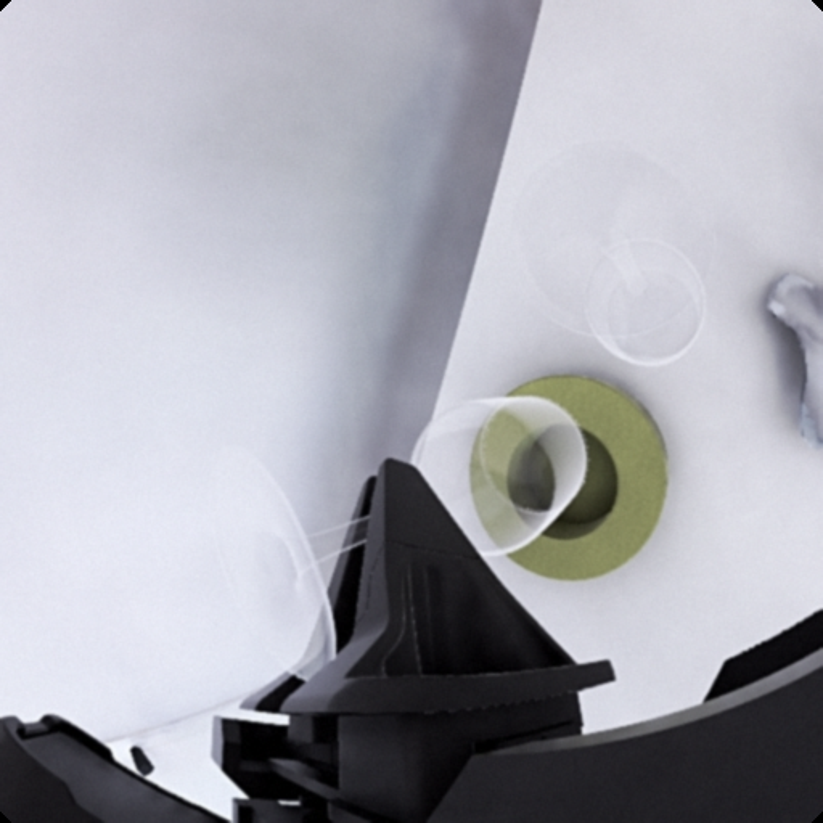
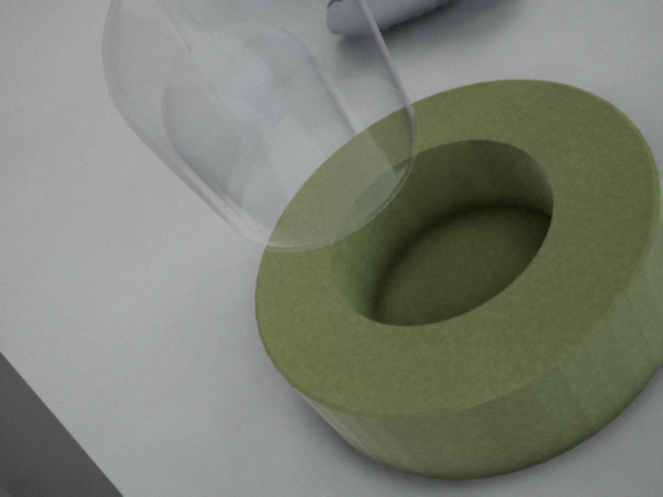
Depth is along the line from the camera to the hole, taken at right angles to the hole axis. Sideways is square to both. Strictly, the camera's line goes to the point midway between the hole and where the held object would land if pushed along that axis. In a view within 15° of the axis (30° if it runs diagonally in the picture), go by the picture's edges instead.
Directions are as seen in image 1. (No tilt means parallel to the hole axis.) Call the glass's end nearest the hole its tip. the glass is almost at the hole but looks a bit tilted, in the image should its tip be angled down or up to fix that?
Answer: its tip should be angled down.
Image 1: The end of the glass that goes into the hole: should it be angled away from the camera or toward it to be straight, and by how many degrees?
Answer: Away from the camera, 5°
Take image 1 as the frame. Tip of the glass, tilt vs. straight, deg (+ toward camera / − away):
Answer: 5°
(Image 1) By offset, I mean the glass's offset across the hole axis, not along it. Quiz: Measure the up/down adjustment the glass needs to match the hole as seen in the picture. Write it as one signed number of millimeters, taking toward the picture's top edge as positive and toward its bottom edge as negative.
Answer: -18.2 mm
